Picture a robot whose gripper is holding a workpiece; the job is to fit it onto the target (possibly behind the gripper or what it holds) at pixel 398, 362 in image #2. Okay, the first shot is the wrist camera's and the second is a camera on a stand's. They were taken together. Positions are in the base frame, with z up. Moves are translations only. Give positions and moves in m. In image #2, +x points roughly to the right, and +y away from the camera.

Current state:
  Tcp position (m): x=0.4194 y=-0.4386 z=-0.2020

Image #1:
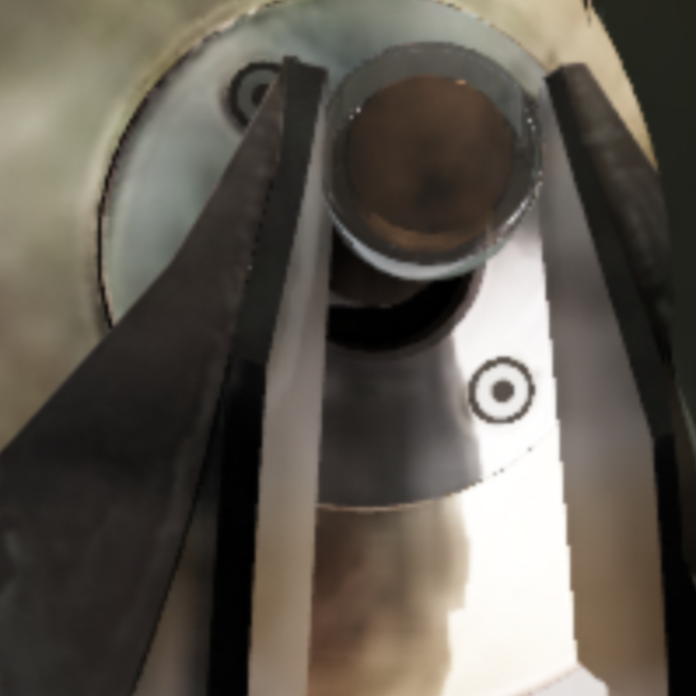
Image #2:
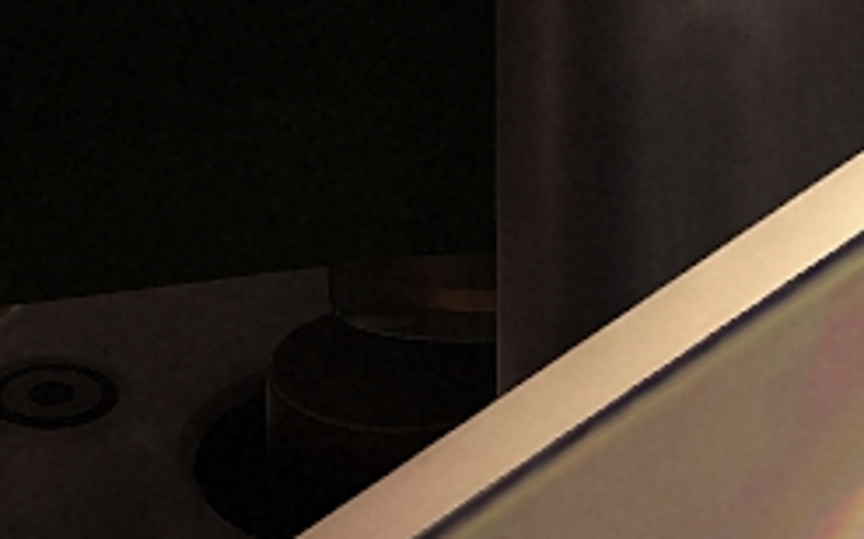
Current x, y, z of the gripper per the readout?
x=0.4194 y=-0.4386 z=-0.2020
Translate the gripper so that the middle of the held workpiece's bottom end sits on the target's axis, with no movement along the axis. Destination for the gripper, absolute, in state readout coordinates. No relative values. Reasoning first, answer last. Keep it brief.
Now at x=0.4194 y=-0.4386 z=-0.2020
Move by x=-0.0076 y=0.0008 z=0.0000
x: 0.4194 - 0.0076 = 0.4118
y: -0.4386 + 0.0008 = -0.4378
z: -0.2020 + 0.0000 = -0.2020
Answer: x=0.4118 y=-0.4378 z=-0.2020
